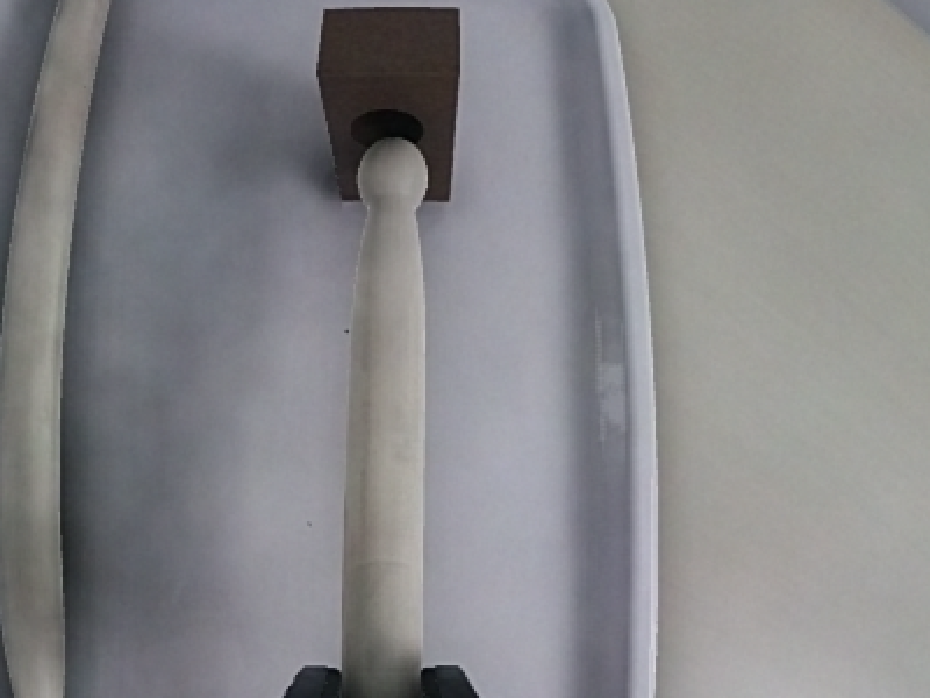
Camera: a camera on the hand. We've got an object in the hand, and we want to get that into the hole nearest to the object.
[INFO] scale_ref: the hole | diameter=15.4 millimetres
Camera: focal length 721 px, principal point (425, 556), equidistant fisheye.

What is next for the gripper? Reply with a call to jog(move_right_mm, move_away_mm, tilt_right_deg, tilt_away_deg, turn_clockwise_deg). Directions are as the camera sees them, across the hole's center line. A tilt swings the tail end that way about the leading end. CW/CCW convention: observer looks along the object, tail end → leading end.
jog(-1.6, -3.2, 0, 4, 0)
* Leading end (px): (394, 142)
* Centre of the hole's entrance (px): (386, 130)
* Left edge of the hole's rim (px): (349, 130)
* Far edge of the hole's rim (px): (386, 150)
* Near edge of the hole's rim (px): (387, 109)
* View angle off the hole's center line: 54 degrees
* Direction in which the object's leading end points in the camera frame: [0.01, -1.00, 0.10]
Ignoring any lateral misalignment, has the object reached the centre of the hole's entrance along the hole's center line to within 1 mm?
Yes
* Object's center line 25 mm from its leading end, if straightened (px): (390, 242)
